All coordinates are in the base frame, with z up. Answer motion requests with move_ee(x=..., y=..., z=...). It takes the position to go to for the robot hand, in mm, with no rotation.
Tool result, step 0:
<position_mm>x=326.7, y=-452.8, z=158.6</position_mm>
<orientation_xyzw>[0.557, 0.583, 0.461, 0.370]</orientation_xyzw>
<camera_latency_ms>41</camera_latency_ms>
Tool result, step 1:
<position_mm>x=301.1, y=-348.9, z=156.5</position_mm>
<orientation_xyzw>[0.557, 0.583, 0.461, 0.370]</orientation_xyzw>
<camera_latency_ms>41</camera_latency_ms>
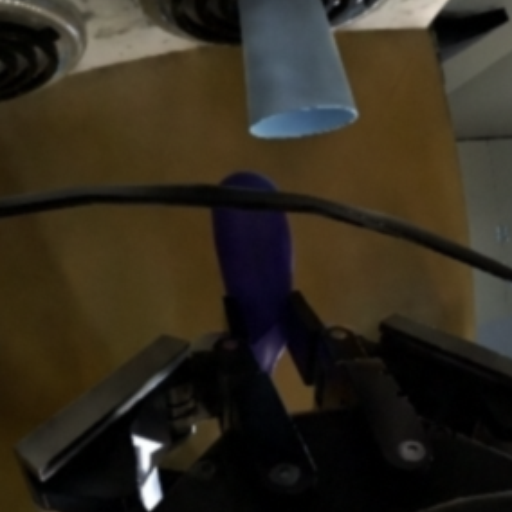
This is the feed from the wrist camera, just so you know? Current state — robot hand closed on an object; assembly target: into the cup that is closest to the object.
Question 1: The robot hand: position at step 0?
x=326.7, y=-452.8, z=158.6
